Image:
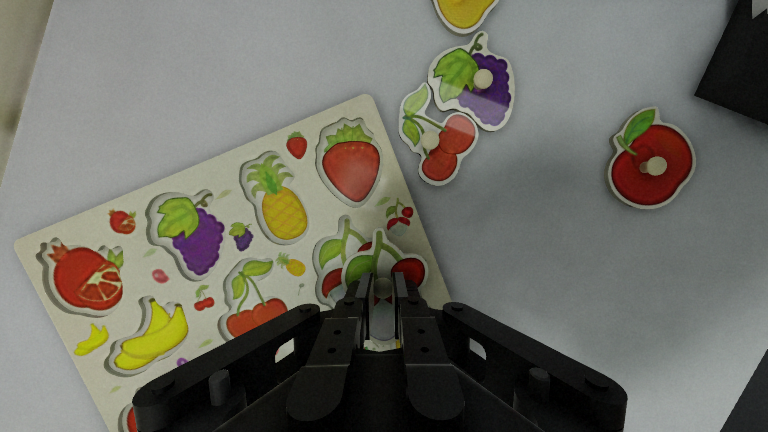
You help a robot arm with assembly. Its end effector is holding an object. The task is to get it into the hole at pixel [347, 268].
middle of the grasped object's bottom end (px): [381, 286]
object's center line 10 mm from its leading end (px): [380, 292]
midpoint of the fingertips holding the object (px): [382, 292]
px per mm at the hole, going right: 1.3
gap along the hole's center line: 0.0218 m
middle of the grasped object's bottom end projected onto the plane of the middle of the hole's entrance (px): [381, 275]

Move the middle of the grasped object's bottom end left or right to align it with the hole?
left

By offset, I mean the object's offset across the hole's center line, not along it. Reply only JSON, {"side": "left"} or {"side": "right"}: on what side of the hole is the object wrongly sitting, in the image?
{"side": "right"}
